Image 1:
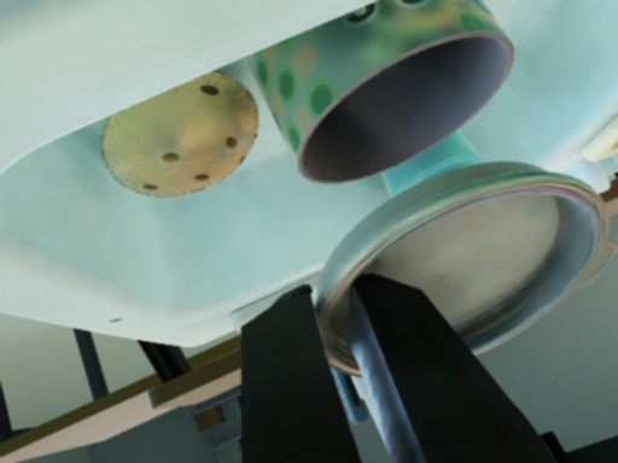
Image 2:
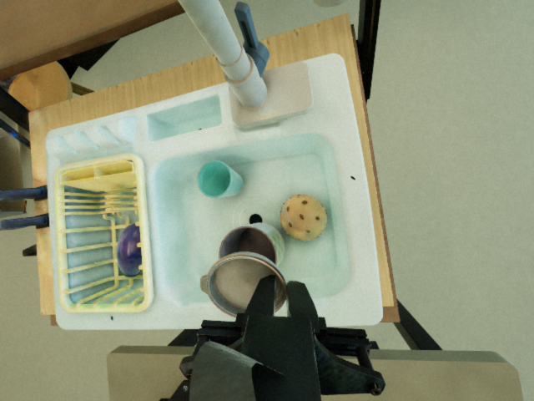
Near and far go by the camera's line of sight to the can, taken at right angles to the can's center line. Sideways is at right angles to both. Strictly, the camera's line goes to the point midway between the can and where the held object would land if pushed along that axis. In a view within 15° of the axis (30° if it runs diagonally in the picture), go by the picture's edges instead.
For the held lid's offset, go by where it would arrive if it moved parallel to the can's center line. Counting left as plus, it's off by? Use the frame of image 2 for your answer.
-14.2 mm
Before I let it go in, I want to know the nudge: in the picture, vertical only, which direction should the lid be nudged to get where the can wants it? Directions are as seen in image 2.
Up
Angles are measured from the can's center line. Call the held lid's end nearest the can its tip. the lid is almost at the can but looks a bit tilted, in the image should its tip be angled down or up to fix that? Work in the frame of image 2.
its tip should be angled down.
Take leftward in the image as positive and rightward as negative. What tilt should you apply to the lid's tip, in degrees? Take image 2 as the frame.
-7°
